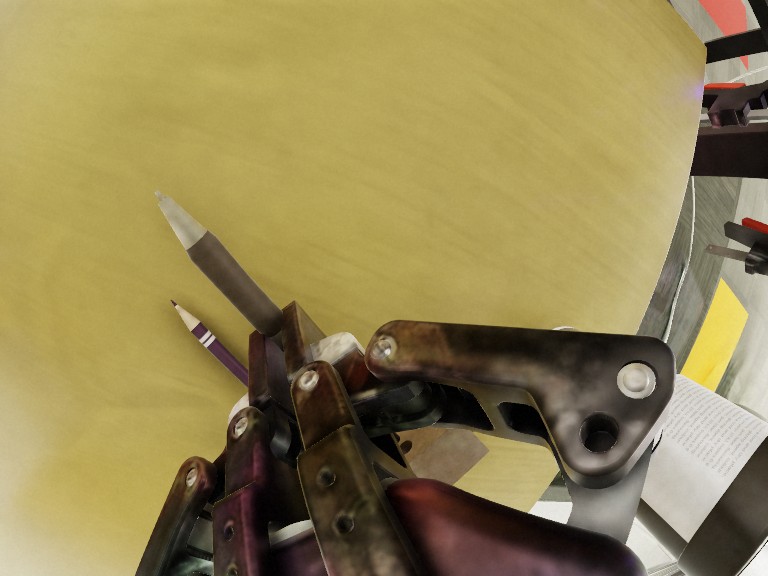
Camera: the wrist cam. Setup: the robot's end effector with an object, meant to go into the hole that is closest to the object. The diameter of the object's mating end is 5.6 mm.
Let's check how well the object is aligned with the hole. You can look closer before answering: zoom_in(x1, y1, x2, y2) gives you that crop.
zoom_in(350, 410, 450, 510)
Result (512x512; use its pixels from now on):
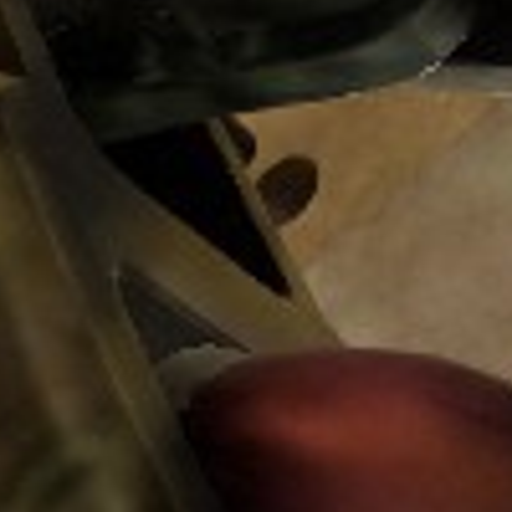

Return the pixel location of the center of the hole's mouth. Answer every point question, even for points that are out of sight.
(282, 192)

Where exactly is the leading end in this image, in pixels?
(231, 154)

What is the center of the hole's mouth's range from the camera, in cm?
17.7 cm

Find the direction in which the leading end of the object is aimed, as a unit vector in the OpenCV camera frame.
[0.48, 0.69, 0.53]

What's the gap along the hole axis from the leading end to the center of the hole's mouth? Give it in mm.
6 mm

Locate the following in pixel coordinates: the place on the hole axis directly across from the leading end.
(243, 159)

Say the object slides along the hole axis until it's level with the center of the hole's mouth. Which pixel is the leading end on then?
(270, 188)

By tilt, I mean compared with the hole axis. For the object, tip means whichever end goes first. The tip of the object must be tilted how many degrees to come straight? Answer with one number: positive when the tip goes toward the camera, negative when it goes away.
+16°

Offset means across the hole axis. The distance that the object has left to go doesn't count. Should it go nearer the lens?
Yes

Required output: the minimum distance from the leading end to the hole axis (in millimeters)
2 mm
